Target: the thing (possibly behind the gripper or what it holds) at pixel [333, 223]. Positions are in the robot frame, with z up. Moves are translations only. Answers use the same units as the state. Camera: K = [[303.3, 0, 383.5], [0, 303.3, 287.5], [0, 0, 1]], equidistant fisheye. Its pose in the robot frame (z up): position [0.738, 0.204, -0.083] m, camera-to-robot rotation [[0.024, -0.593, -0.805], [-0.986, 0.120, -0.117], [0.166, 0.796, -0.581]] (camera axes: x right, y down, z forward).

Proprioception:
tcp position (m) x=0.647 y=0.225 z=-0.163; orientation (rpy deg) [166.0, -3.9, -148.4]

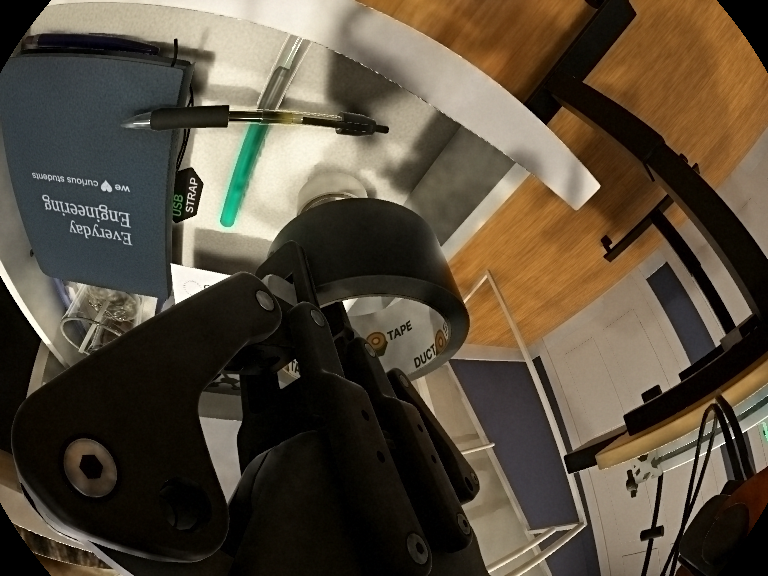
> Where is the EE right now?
x=0.647 y=0.225 z=-0.163
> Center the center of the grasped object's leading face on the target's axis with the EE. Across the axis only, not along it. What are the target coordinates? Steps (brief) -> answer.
Now at x=0.647 y=0.225 z=-0.163
Move by x=0.002 y=0.009 z=0.000
x: 0.647 + 0.002 = 0.649
y: 0.225 + 0.009 = 0.234
z: -0.163 + 0.000 = -0.163
Answer: x=0.649 y=0.234 z=-0.163
